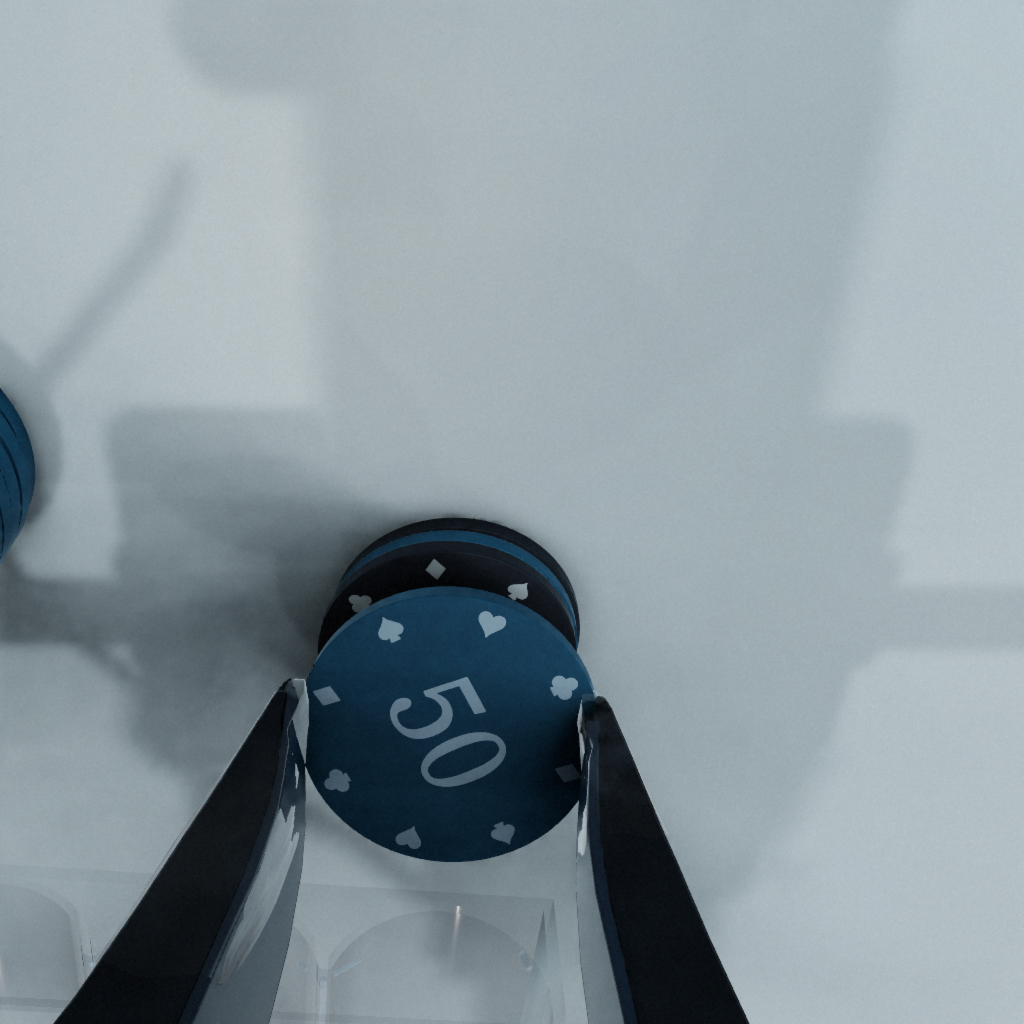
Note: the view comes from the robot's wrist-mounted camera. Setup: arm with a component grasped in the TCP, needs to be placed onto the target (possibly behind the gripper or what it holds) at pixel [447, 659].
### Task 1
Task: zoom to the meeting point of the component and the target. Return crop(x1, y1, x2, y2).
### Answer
crop(220, 370, 770, 920)
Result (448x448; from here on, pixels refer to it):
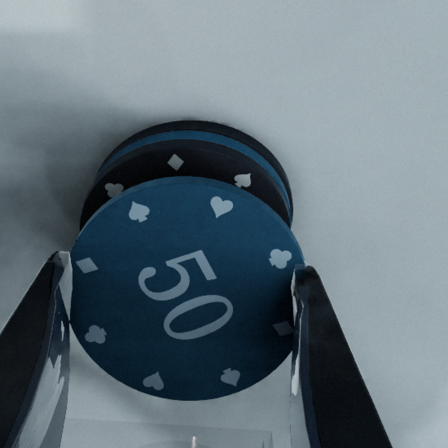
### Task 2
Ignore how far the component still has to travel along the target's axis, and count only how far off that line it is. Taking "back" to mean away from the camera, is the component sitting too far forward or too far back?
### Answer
too far forward
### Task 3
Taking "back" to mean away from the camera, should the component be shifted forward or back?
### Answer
back
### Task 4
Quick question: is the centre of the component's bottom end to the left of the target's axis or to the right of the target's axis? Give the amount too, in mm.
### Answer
right, 1 mm
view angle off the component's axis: 30 degrees
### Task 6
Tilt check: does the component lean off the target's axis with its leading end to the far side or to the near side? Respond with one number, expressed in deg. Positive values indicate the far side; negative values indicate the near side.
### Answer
+12
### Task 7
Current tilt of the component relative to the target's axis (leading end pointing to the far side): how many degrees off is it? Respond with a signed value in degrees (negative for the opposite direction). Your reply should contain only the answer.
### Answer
+12
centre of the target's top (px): [185, 236]
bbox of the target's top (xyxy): [79, 148, 291, 313]
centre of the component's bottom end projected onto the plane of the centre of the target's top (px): [190, 212]
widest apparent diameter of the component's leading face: 241 px
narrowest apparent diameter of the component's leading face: 212 px
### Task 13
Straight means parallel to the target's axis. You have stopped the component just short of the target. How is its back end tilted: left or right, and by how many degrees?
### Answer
Left, 3°
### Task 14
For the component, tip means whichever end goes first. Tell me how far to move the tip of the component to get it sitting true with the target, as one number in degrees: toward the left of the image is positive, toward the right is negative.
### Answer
3°
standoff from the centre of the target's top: 20 mm
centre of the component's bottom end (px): [187, 287]
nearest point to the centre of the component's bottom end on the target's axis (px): [182, 312]
